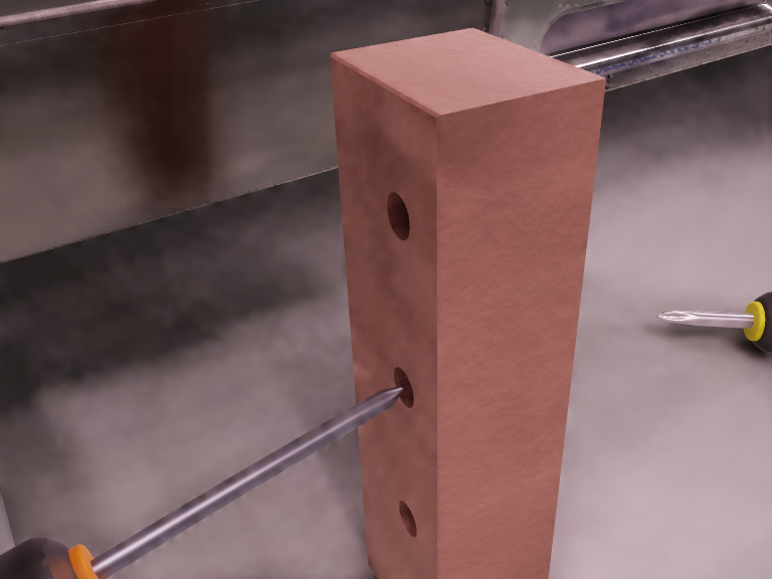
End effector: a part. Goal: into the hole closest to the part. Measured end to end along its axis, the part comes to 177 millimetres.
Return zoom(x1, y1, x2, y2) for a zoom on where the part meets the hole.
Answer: zoom(260, 290, 470, 500)
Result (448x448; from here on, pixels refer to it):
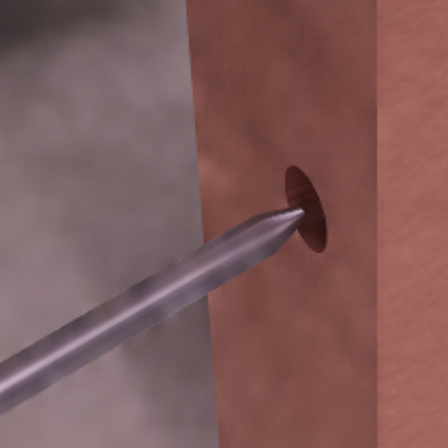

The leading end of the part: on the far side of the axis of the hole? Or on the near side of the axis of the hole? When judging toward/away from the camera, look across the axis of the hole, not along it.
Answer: near side

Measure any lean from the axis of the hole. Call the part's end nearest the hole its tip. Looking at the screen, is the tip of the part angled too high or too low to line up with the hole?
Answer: Too high

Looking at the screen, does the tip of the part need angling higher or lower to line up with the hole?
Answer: Lower

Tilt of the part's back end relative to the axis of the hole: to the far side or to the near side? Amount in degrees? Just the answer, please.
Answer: 5 degrees to the far side

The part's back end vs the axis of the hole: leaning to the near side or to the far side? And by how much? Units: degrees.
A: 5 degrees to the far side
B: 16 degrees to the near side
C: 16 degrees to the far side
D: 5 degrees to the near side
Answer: A
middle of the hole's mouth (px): [305, 209]
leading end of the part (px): [301, 212]
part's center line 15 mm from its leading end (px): [175, 288]
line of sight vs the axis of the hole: 69 degrees
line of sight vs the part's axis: 75 degrees
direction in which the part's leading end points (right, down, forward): [0.83, -0.46, 0.31]
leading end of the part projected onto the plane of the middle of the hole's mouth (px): [321, 205]
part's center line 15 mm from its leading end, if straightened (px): [166, 261]
